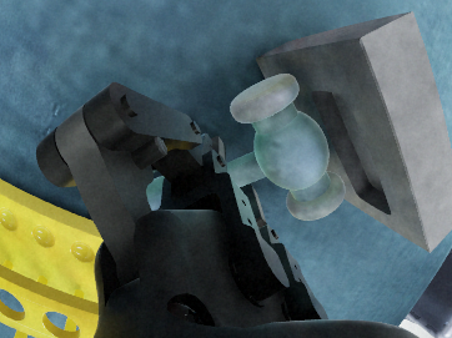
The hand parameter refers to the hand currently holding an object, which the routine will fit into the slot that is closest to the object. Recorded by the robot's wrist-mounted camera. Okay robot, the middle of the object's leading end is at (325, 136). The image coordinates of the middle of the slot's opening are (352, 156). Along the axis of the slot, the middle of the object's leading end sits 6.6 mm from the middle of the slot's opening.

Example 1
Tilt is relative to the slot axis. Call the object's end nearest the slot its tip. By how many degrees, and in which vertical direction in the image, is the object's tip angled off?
12° down
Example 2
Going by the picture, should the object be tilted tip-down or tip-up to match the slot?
tip-up
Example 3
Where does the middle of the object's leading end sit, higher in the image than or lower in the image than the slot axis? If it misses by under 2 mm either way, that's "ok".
higher
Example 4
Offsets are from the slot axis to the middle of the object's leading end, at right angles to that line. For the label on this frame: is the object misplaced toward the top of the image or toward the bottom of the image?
Top
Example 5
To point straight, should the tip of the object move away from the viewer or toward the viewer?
away
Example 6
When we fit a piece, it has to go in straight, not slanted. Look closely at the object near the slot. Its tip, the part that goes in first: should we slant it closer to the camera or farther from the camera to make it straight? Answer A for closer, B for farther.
B
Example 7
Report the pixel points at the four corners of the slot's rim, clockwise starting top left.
(307, 89), (345, 93), (394, 219), (356, 196)
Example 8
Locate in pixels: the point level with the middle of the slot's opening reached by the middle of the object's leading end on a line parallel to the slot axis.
(335, 129)
